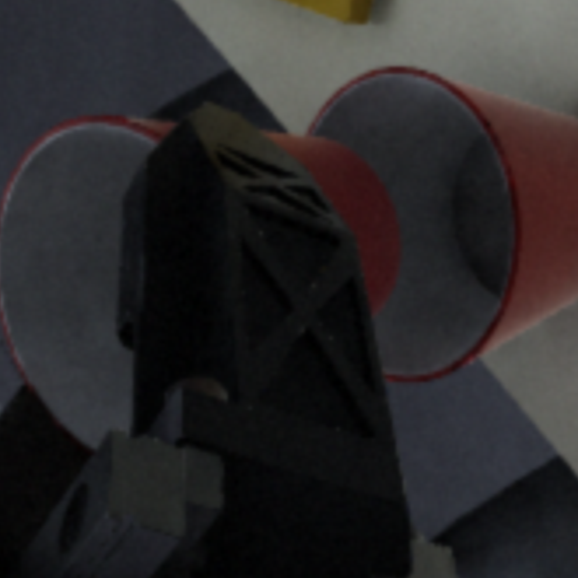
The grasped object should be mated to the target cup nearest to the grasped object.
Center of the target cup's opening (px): (394, 225)
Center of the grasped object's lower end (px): (316, 236)
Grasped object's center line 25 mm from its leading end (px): (223, 265)
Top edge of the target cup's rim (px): (378, 78)
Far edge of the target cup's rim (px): (295, 236)
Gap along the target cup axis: 6.5 mm
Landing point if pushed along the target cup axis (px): (343, 233)
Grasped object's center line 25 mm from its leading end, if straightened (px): (203, 247)

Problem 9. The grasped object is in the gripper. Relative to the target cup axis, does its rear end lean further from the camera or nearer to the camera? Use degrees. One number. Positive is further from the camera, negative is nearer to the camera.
-10

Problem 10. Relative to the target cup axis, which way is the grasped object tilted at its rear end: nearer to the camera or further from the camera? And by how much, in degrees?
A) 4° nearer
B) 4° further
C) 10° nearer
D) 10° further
C

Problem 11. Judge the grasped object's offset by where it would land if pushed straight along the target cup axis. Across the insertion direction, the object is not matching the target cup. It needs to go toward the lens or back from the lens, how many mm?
Toward the lens, 12.6 mm.

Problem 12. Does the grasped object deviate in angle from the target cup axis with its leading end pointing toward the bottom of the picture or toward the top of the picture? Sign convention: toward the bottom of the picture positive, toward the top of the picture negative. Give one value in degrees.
-7

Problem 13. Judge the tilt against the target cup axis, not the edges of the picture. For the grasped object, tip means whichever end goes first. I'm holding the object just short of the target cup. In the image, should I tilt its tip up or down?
Down
